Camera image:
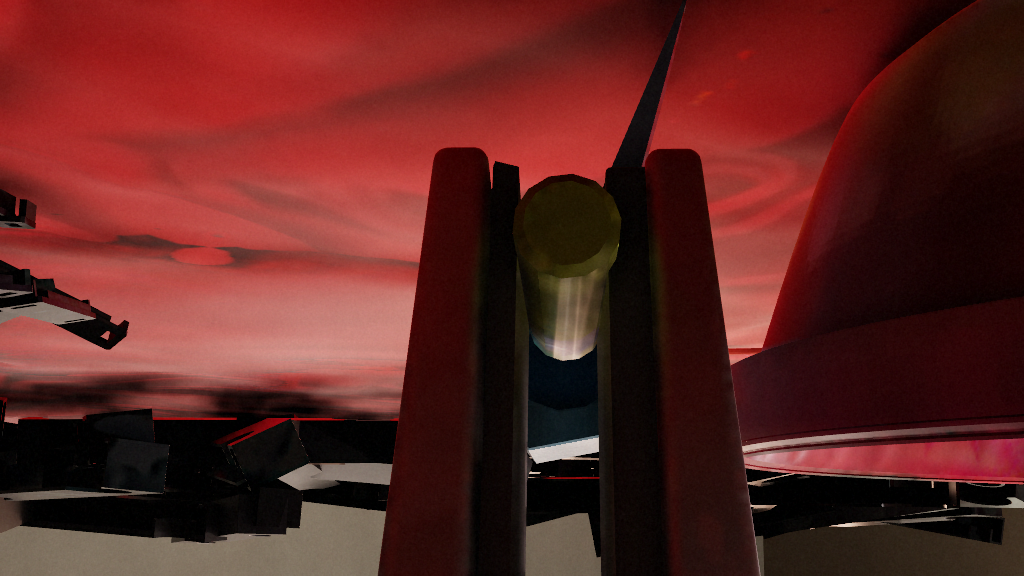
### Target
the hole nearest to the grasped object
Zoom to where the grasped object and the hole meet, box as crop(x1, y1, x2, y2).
crop(430, 180, 730, 480)
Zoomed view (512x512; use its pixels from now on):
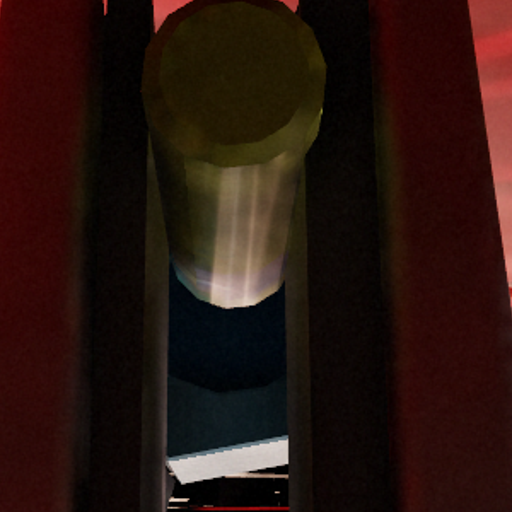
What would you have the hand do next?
It's lined up and straight, so guide it straight in.
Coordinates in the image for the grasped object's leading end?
(232, 247)
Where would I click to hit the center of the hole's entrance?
(229, 284)
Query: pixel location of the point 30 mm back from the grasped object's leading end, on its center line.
(233, 117)
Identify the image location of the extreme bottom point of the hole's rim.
(230, 392)
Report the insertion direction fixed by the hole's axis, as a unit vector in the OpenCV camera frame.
[0.05, 0.20, 0.98]
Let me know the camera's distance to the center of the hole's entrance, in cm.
11.4 cm
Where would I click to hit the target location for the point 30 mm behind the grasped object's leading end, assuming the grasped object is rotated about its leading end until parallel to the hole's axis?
(233, 135)
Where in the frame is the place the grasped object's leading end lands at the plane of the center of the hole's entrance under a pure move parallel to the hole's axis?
(232, 254)
